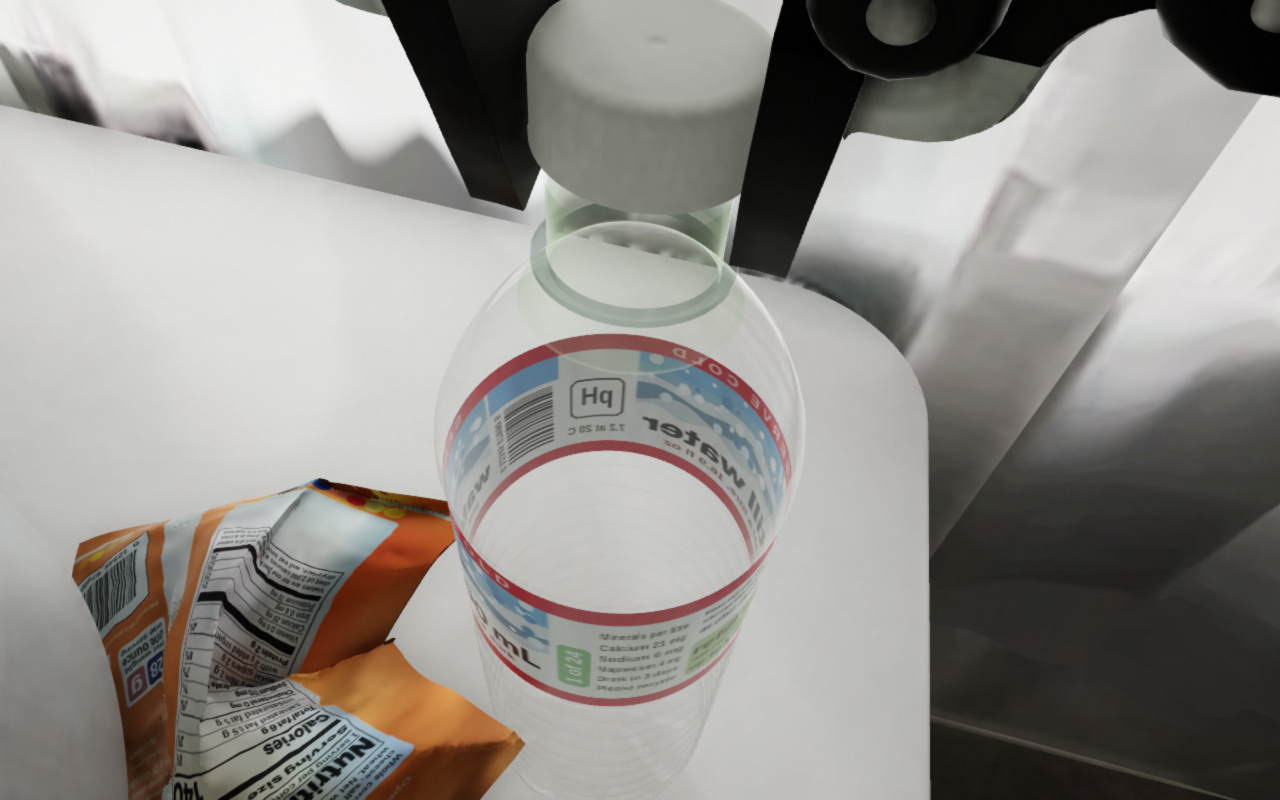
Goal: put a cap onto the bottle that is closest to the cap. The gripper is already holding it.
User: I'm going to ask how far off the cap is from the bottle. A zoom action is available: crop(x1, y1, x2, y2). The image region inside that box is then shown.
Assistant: crop(430, 30, 890, 490)
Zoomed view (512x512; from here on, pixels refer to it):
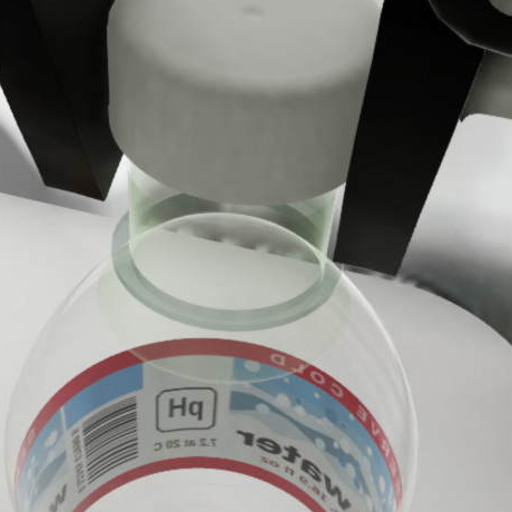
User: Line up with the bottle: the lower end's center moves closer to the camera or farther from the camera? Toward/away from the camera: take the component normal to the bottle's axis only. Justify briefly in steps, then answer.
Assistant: Lower end at (243, 117), bottle at (228, 244)
Gap along the axis ≈ 17.9 mm
Pushed straight on, it lands at (230, 257)
Its miss has a component of 12.4 px closer to the camera
Scale that way ≈ 5.05 px/mm
Offset = 12.4 / 5.05 = 2.5 mm
=> farther
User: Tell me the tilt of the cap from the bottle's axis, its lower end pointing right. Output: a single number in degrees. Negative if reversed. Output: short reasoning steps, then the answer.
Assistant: Lower end at (243, 117)
10 mm back along its center line: (252, 24)
If it were straight, that would be at (251, 19)
The difference has a component of 0.9 px right
At about 10.6 px/mm, that's 0.9 / 10.6 = 0.1 mm
Its back end leans asin(0.1 / 10) = 1° that way, so its lower end points left
=> -1
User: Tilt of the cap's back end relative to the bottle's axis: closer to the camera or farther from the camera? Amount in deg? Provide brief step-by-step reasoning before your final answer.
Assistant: If it were straight, the cap would be seen about 62° from end-on
It's seen about 56° from end-on
Its back end leans 62 - 56 = 6° closer to the camera, so its lower end points farther from the camera
=> closer, 6°
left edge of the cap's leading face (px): (110, 104)
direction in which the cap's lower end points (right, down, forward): [-0.08, 0.59, 0.80]
